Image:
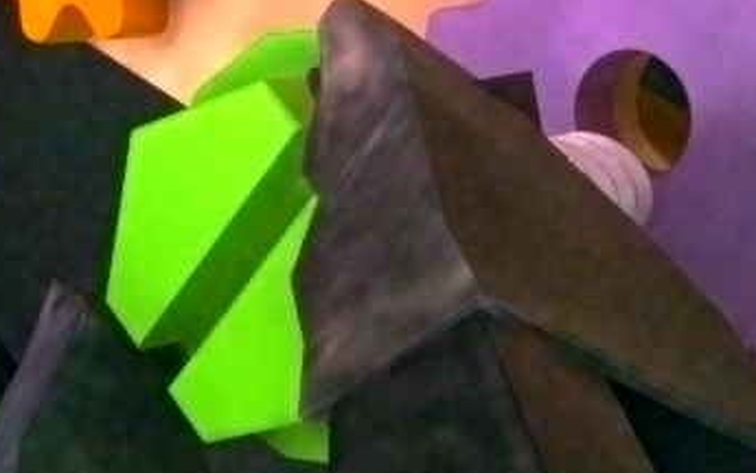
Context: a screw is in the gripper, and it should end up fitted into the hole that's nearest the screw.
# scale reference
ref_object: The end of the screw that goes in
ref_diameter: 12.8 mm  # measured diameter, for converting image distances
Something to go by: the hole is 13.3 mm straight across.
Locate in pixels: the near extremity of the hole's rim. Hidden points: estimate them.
(689, 103)

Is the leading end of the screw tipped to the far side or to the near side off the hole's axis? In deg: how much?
Far side, 3°

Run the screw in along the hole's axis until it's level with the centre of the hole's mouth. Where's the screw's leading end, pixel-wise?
(610, 185)

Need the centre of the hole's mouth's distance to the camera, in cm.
16.4 cm

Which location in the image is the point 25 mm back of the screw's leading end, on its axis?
(481, 212)

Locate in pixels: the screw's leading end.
(606, 186)

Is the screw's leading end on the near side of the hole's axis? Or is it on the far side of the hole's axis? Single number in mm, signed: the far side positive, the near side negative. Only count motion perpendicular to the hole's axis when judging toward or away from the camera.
+4.0

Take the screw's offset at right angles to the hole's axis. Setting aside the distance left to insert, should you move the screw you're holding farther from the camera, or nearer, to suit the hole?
Nearer

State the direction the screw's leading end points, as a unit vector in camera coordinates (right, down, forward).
[0.62, 0.04, 0.79]

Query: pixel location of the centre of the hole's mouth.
(630, 114)

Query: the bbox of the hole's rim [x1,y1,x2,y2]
[574, 49, 689, 179]

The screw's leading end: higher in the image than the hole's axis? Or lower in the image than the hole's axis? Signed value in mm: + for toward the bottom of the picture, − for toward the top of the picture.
+6.7

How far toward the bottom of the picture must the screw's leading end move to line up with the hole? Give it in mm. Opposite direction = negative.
-6.7
